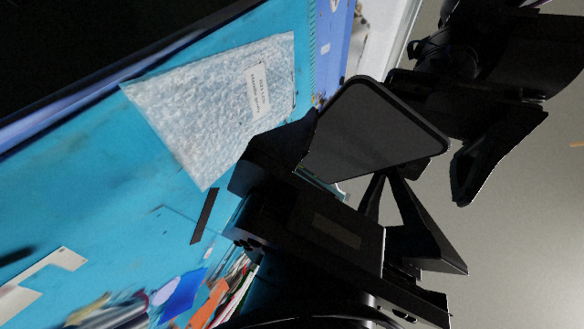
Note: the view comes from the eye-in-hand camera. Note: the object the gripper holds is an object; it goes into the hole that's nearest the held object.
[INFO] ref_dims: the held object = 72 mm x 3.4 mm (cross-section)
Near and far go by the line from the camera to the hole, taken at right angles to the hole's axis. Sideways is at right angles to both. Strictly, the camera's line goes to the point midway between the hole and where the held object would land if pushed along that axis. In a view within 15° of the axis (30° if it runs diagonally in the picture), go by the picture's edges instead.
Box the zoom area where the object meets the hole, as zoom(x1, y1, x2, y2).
zoom(230, 60, 480, 310)
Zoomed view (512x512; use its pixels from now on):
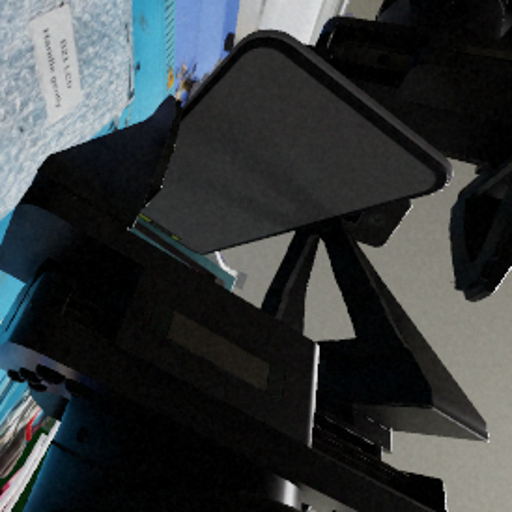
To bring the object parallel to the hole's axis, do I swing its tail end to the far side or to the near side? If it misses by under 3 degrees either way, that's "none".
none
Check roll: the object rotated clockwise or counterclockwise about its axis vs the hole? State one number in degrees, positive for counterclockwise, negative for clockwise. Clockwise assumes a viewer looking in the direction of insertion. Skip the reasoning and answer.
+2
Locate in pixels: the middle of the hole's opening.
(169, 247)
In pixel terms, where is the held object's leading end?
(154, 225)
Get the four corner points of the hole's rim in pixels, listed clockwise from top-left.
(123, 212), (216, 276), (214, 282), (119, 217)
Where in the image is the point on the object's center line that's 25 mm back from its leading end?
(171, 215)
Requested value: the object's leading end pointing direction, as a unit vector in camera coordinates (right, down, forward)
[-0.31, 0.24, 0.92]
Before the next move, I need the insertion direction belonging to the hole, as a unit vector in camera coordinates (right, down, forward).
[-0.29, 0.24, 0.92]
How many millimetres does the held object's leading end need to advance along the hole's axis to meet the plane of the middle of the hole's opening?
Hard to tell from this far: roughly 0 to 3 mm. A closer look would help.
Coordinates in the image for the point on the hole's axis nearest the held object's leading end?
(169, 247)
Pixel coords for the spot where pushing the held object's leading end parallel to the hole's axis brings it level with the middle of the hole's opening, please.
(154, 225)
